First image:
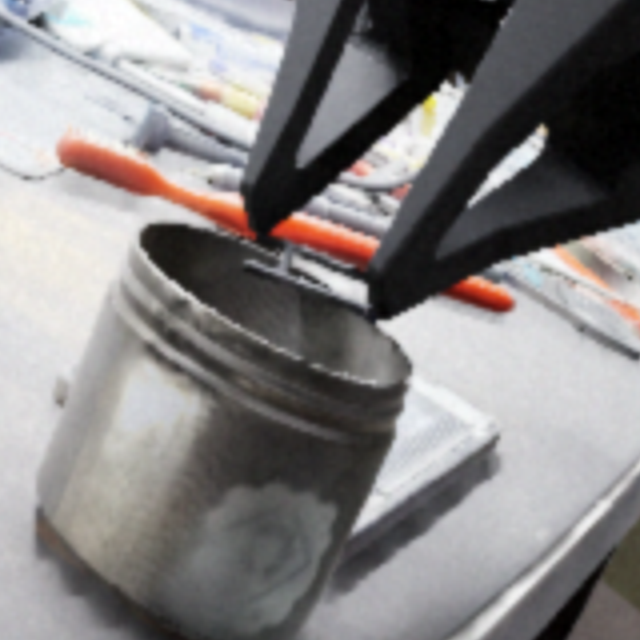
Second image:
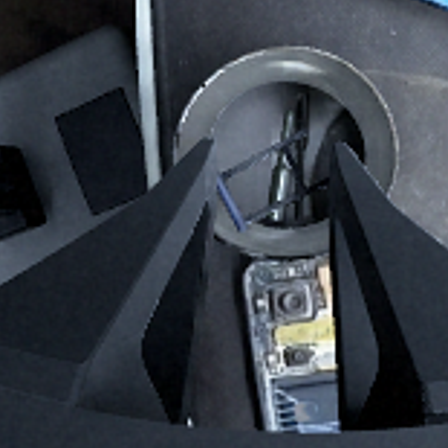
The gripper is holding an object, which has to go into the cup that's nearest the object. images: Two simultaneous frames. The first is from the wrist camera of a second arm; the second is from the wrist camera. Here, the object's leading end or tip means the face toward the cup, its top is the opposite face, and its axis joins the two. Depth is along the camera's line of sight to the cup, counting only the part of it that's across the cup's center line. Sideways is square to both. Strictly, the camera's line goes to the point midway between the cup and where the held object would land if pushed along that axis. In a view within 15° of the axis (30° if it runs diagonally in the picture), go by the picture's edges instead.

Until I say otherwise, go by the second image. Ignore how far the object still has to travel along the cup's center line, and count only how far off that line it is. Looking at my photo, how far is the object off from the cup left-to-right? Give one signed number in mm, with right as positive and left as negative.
-2.9 mm
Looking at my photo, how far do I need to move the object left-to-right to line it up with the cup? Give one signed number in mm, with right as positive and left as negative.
+2.9 mm
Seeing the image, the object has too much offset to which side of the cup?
The left
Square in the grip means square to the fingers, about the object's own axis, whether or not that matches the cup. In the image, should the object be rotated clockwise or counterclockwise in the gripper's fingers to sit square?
clockwise
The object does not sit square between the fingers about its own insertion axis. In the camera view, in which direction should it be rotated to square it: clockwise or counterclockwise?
Clockwise
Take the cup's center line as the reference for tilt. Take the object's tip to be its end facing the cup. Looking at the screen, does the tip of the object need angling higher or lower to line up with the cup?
Higher
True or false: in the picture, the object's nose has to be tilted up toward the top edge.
True
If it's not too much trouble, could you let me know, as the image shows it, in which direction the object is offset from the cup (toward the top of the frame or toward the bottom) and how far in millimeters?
Toward the bottom of the frame, 6.3 mm
